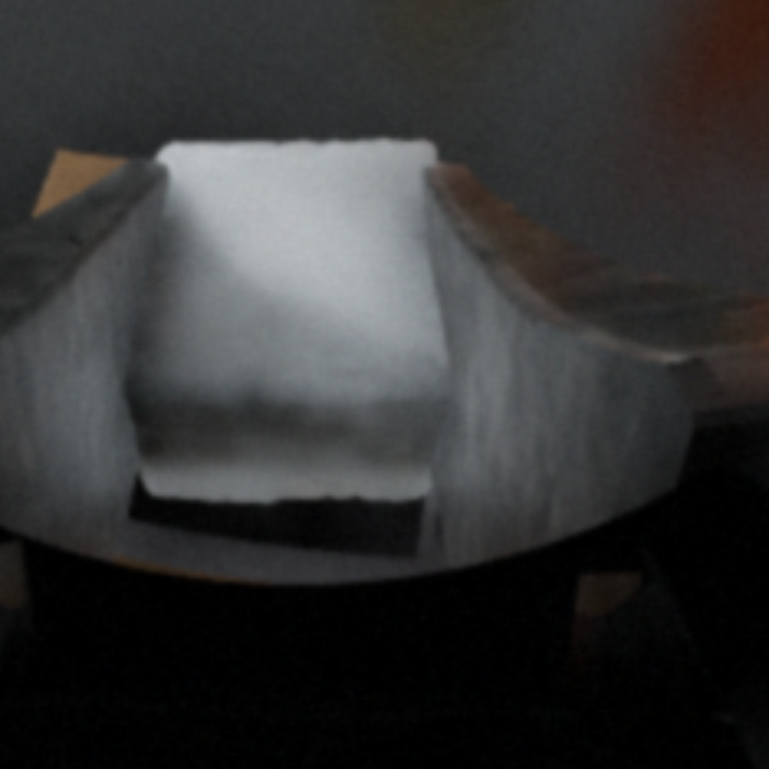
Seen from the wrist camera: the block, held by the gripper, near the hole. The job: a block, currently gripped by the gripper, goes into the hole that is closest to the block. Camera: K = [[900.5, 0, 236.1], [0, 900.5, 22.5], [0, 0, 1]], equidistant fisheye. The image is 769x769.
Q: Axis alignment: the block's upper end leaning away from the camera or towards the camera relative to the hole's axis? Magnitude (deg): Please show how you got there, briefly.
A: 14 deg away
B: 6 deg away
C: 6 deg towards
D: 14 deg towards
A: Leading end at (288, 381)
20 mm back along its center line: (289, 290)
If it were straight, that would be at (291, 306)
The difference has a component of 16.1 px away from the camera
At about 8.14 px/mm, that's 16.1 / 8.14 = 2.0 mm
Its upper end leans asin(2.0 / 20) = 6° that way, so its leading end points towards the camera
Answer: B
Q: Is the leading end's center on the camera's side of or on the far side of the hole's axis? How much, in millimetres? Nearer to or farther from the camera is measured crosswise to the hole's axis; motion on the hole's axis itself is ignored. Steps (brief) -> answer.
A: Leading end at (288, 381), hole at (290, 394)
Gap along the axis ≈ 2.0 mm
Pushed straight in, it lands at (288, 387)
Its miss has a component of 6.7 px away from the camera
Scale that way ≈ 7.15 px/mm
Offset = 6.7 / 7.15 = 0.9 mm
Answer: far side, 0.9 mm
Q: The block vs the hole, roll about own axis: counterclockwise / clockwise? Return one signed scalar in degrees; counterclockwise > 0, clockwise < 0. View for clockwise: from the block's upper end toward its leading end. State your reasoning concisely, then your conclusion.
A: Across its leading end, its midline runs from (150, 377) to (426, 379)
Matched to the hole, that would run from (153, 361) to (426, 395)
So it's rolled about 8° counterclockwise
Answer: 8
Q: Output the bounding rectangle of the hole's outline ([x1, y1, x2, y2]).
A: [98, 243, 454, 563]
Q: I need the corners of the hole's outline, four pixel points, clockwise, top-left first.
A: (171, 243), (454, 278), (433, 563), (98, 513)
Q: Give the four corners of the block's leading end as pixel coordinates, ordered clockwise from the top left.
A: (164, 268), (416, 270), (436, 506), (135, 502)
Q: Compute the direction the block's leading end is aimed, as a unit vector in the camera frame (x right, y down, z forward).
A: [0.04, 0.79, 0.61]
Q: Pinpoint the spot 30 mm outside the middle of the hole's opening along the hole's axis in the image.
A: (295, 275)
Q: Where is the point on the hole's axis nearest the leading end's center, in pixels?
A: (290, 388)
